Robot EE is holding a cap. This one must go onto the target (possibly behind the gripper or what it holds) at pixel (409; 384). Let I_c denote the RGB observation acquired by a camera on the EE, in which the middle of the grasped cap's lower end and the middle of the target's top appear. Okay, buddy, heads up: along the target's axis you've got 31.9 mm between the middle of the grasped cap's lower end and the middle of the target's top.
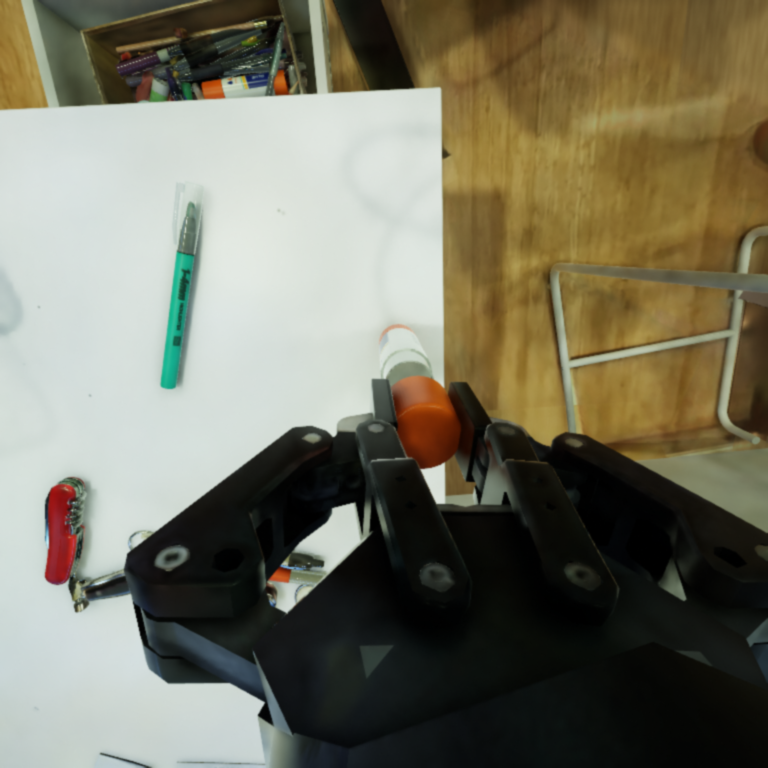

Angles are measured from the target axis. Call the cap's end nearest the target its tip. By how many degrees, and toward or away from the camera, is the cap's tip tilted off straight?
6 degrees, toward the camera.
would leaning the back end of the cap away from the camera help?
no
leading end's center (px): (415, 406)
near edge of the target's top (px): (403, 361)
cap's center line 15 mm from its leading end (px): (421, 424)
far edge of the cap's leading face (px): (423, 434)
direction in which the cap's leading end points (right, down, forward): [-0.06, -0.40, 0.92]
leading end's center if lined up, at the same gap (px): (416, 407)
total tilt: 6°
